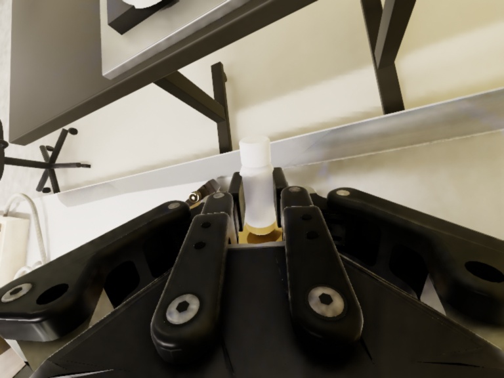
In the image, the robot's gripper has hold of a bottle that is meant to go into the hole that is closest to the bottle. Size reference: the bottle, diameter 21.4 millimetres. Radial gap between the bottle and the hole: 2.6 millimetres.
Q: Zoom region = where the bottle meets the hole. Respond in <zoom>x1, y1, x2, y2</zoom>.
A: <zoom>110, 100, 310, 300</zoom>
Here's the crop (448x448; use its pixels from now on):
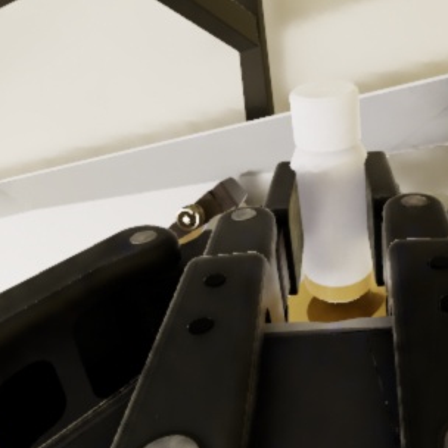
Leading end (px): [339, 283]
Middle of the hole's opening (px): [345, 300]
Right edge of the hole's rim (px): [384, 284]
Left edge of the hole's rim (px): [307, 316]
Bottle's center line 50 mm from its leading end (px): [327, 136]
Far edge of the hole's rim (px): [336, 279]
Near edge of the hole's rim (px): [355, 325]
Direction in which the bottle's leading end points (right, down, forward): [0.09, 0.87, 0.49]
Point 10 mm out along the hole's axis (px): [335, 276]
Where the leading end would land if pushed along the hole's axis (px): [346, 300]
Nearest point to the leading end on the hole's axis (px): [338, 283]

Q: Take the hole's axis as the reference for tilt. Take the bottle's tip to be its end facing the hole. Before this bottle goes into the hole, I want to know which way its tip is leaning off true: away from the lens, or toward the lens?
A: Away from the lens

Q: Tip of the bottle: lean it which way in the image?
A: Right

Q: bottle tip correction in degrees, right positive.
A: 13.7
